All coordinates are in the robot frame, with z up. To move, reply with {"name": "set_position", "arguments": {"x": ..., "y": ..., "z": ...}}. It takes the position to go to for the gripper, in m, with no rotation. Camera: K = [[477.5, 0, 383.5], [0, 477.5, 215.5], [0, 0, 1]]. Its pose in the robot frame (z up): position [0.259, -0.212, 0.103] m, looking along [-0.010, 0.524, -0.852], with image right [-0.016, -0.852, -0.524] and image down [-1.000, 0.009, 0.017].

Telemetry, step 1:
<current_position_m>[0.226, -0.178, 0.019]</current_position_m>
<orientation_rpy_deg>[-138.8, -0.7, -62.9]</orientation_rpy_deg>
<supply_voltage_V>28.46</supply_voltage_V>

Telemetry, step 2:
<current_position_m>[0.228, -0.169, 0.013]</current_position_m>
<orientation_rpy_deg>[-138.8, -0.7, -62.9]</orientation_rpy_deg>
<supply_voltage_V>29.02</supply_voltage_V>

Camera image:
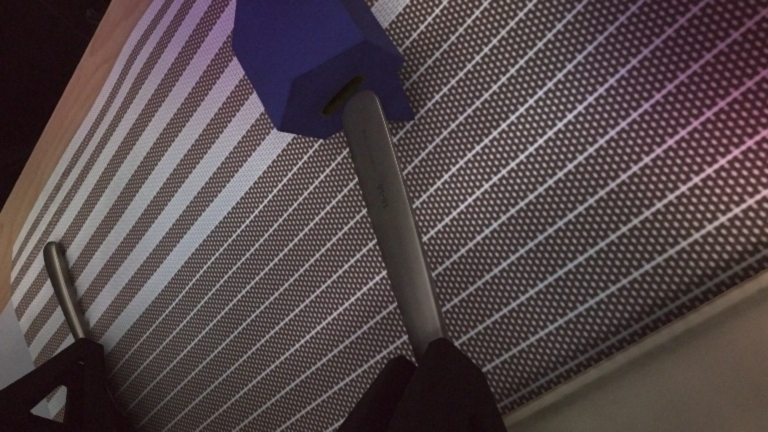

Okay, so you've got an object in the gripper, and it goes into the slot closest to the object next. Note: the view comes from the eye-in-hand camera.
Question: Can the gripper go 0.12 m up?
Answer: {"name": "set_position", "arguments": {"x": 0.228, "y": -0.169, "z": 0.133}}

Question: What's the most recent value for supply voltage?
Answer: 29.02 V
